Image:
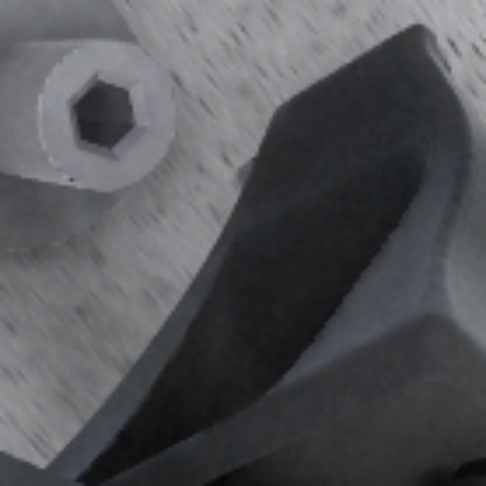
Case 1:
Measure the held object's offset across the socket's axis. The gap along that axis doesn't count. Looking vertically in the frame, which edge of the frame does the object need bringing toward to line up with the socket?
The top edge

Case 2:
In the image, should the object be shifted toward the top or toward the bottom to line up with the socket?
Toward the top

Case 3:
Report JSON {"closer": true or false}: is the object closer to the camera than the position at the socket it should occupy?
{"closer": false}

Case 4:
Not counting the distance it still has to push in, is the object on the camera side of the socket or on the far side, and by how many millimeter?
On the far side, 9.6 mm.
